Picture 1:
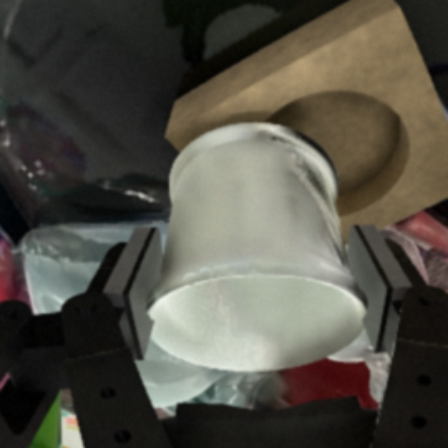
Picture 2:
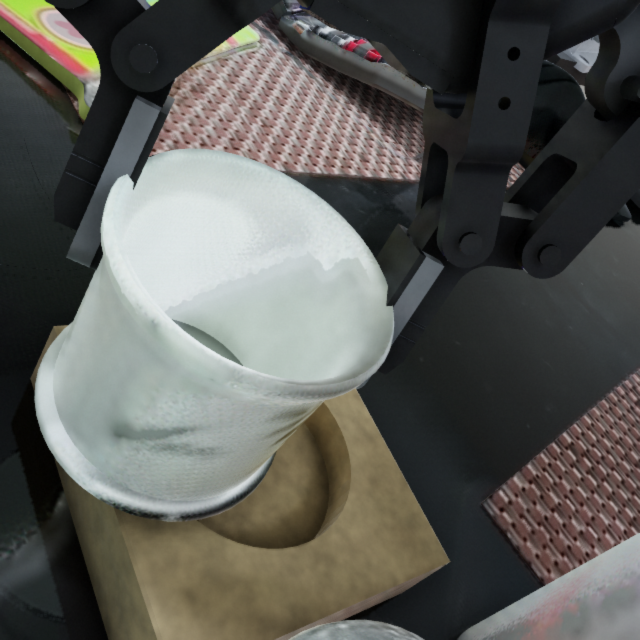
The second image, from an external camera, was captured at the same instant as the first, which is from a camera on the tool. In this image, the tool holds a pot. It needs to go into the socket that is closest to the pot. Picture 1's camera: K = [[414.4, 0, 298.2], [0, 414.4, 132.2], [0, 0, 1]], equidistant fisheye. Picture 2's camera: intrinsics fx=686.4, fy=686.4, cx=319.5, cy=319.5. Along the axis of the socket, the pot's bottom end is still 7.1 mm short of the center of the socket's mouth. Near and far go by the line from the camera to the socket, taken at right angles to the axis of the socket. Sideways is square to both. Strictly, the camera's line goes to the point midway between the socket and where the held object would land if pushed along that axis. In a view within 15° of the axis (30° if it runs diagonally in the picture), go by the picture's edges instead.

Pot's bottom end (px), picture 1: [254, 188]
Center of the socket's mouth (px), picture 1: [329, 162]
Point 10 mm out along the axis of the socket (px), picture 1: [334, 179]
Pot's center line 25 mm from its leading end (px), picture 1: [254, 239]
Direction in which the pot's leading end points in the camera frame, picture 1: [-0.08, -0.60, 0.80]
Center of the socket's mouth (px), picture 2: [255, 440]
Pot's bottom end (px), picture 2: [163, 407]
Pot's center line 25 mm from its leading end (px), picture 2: [199, 354]
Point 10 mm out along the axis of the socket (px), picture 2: [271, 422]
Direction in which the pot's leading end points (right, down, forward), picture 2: [-0.50, 0.59, 0.63]
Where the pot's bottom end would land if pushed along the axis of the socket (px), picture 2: [153, 422]
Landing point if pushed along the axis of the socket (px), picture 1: [253, 176]
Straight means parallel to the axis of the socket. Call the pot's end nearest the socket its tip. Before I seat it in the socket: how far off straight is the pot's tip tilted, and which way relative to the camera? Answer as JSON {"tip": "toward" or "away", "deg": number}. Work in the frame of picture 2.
{"tip": "away", "deg": 2}
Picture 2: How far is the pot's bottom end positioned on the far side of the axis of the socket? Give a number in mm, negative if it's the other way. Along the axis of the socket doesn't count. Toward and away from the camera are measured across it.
-17.0
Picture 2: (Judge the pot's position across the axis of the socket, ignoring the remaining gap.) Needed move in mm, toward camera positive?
-17.0 mm
